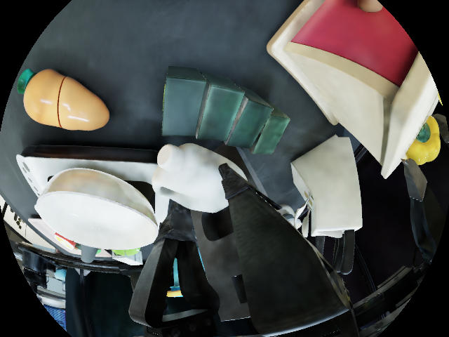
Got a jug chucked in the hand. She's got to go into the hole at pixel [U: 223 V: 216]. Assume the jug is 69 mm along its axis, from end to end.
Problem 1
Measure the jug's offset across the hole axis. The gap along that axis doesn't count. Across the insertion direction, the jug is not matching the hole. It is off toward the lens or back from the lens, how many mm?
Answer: Back from the lens, 8 mm.

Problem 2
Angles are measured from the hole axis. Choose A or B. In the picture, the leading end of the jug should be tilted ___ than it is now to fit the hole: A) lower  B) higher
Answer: A

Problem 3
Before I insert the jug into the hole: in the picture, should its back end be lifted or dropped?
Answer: Lifted

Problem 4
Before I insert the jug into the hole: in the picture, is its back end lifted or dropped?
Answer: Dropped

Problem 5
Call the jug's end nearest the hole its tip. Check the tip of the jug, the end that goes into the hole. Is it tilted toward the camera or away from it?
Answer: Away from it

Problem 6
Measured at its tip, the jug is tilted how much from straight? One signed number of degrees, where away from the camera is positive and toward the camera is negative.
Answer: +8.6°

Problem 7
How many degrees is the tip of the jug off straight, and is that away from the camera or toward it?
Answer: 8.6°, away from the camera

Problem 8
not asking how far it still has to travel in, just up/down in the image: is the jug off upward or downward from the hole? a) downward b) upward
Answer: b
